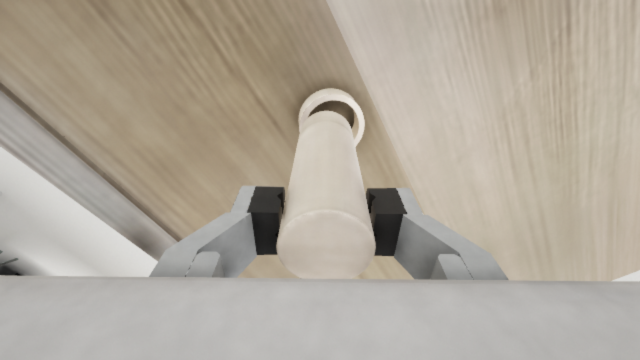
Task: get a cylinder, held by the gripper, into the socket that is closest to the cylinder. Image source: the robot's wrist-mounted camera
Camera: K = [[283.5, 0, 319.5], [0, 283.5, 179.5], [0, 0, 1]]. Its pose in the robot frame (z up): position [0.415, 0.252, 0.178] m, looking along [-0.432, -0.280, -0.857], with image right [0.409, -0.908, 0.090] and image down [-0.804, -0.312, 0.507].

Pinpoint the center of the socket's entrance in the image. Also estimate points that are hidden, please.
(332, 127)

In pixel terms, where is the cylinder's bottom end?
(325, 136)

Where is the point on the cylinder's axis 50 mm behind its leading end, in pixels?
(326, 181)

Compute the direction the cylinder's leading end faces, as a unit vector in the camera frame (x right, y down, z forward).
[0.01, -0.51, 0.86]

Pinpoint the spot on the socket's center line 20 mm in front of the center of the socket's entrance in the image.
(337, 140)

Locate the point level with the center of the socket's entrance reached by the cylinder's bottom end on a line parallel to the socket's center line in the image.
(323, 126)

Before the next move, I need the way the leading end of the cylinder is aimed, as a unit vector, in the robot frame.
[0.04, -0.09, -0.99]

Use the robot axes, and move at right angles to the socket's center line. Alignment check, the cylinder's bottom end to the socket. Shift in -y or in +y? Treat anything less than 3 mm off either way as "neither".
-y

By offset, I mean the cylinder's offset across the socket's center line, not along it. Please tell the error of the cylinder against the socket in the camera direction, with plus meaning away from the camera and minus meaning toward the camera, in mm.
-2.4 mm

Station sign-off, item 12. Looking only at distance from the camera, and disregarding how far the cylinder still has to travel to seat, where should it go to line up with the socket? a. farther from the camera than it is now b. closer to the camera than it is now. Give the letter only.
a

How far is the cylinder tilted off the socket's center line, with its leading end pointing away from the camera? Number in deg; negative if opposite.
+2

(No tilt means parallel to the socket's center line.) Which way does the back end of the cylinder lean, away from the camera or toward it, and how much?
Toward the camera, 2 degrees.

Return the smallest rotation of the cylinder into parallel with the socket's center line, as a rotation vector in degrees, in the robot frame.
[5, 2, 0]

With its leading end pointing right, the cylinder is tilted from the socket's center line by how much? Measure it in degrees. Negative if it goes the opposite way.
+6

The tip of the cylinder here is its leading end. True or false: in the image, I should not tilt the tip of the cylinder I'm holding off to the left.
False

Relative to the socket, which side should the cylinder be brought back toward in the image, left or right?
Right

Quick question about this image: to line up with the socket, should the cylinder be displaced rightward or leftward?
It should be displaced rightward.

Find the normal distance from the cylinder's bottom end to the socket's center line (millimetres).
5.8 mm
